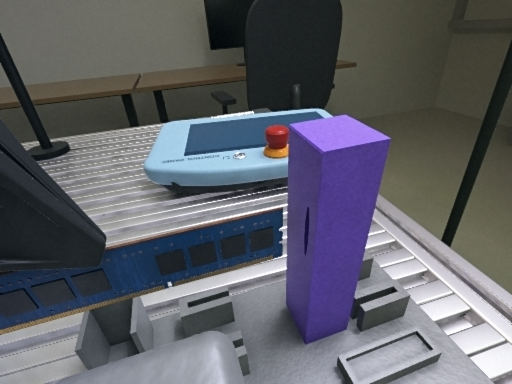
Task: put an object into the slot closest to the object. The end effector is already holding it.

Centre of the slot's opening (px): (306, 232)
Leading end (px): (282, 232)
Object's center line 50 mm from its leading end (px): (174, 260)
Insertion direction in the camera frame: [0.95, -0.21, 0.23]
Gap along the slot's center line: 12.9 mm
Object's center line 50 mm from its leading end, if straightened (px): (174, 261)
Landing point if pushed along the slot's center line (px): (307, 226)
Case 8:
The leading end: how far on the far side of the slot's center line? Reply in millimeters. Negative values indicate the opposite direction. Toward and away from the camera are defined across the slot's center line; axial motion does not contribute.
-2.9
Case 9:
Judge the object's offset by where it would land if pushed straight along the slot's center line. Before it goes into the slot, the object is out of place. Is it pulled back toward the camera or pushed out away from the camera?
Pulled back
